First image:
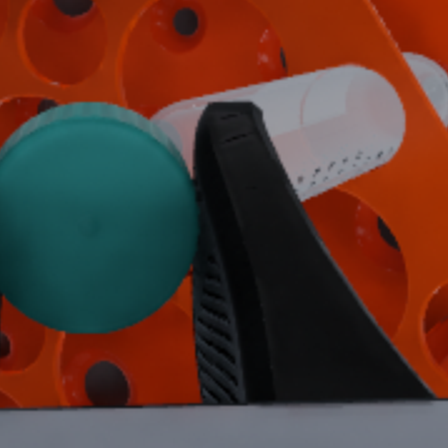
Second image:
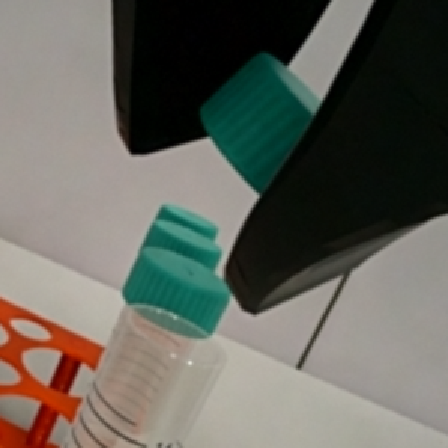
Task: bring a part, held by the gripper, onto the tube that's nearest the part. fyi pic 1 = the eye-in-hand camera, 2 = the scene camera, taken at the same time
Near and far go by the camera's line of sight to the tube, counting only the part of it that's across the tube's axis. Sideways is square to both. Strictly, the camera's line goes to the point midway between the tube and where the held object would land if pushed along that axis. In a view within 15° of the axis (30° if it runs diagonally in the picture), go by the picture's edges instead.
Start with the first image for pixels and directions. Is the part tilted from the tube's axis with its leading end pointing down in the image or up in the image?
Up

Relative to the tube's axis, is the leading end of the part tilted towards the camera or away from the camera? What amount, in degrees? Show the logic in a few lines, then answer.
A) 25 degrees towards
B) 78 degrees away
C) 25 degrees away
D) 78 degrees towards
Leading end at [89, 206]
10 mm back along its center line: [88, 225]
If it were straight, that would be at [40, 223]
The difference has a component of 38.7 px towards the camera
At about 9.2 px/mm, that's 38.7 / 9.2 = 4.2 mm
Its back end leans asin(4.2 / 10) = 25° that way, so its leading end points away from the camera
=> C
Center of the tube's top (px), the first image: [196, 170]
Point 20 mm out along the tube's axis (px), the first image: [121, 196]
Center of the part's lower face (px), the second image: [255, 163]
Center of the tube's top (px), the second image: [174, 333]
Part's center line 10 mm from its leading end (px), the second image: [315, 111]
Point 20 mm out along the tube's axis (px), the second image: [232, 211]
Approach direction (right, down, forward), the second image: [-0.37, 0.90, 0.24]
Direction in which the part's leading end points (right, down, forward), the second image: [-0.62, 0.61, 0.50]
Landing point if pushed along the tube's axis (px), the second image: [174, 332]
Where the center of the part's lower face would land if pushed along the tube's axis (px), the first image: [195, 170]

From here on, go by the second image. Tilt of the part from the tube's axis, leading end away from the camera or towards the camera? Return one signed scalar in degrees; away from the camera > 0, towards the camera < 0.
+13

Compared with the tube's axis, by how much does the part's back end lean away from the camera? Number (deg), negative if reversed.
-13
